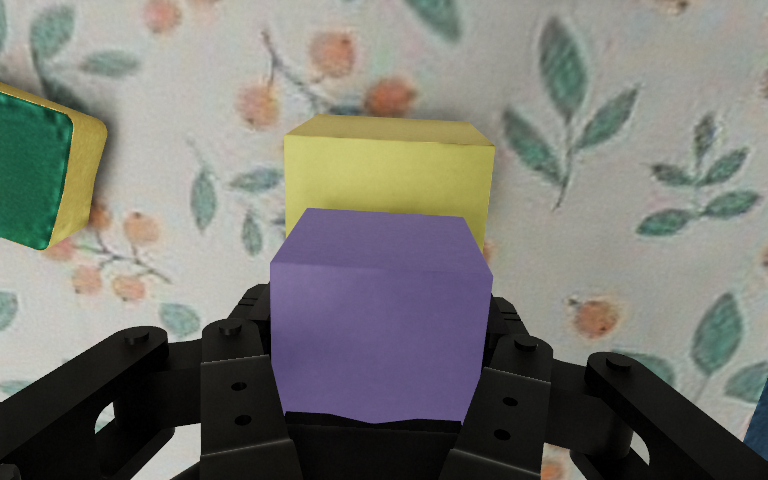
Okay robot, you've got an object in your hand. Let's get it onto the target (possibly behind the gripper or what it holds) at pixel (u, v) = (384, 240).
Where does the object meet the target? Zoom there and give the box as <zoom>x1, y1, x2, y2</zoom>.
<zoom>140, 40, 550, 450</zoom>
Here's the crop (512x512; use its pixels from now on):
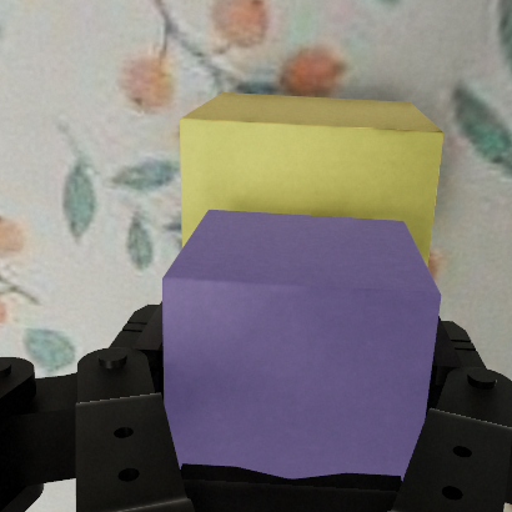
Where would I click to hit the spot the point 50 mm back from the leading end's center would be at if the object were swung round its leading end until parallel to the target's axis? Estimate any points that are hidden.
[290, 415]
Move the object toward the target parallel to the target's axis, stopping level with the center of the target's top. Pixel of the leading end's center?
[302, 285]
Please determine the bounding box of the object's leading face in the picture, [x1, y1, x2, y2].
[206, 208, 404, 394]
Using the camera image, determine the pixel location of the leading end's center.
[300, 305]
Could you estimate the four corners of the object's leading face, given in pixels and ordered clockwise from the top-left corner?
[207, 208], [404, 220], [385, 394], [206, 383]
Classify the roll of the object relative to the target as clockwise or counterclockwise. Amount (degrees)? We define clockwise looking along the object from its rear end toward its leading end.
0°
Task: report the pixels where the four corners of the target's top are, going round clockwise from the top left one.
[178, 117], [445, 131], [416, 366], [182, 352]
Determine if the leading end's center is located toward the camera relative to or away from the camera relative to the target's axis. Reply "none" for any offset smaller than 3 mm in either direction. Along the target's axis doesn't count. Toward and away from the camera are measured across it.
Away
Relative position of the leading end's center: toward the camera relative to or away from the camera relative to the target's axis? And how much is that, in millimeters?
Away, 10.8 mm
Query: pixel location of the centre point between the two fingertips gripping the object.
[299, 335]
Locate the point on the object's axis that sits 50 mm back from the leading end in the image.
[294, 408]
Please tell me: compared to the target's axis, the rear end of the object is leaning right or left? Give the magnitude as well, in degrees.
Right, 1°
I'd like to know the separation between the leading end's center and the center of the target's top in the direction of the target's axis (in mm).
14.2 mm
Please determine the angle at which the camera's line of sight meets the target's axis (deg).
20°
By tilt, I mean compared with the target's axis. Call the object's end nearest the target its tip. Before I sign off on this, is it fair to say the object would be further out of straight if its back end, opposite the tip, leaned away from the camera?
No
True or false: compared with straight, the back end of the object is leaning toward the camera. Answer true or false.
true
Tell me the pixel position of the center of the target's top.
[304, 249]
